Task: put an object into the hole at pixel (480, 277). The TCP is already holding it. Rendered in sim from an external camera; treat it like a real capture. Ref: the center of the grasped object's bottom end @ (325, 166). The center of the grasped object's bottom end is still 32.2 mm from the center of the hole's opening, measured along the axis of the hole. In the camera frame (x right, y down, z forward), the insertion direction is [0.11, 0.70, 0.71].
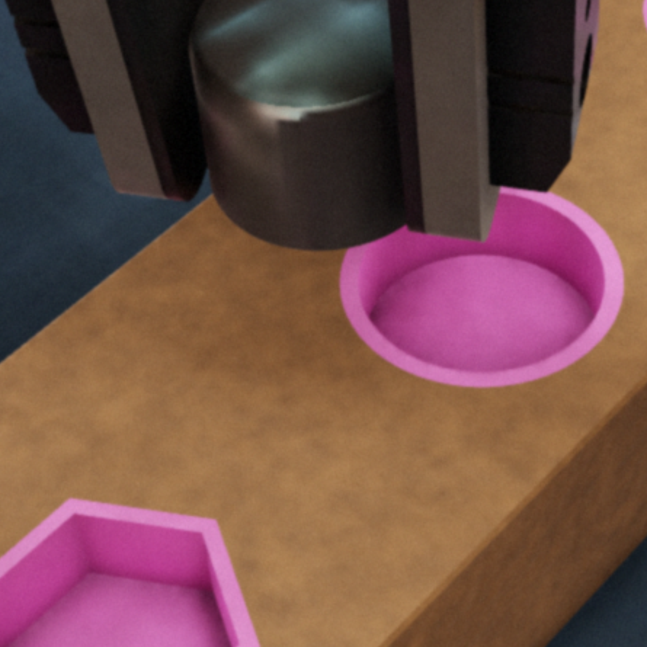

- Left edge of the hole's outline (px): (357, 283)
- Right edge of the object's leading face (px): (443, 160)
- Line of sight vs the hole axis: 43 degrees
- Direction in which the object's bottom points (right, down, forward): [0.11, 0.69, 0.71]
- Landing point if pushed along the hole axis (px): (345, 380)
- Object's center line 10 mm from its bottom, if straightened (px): (318, 88)
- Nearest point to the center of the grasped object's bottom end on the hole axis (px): (478, 60)
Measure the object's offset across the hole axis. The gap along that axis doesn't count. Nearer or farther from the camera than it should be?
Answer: nearer
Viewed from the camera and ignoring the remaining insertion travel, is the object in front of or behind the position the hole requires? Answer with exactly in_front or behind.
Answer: in_front
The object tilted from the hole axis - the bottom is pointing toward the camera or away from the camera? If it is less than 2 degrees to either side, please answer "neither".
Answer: neither
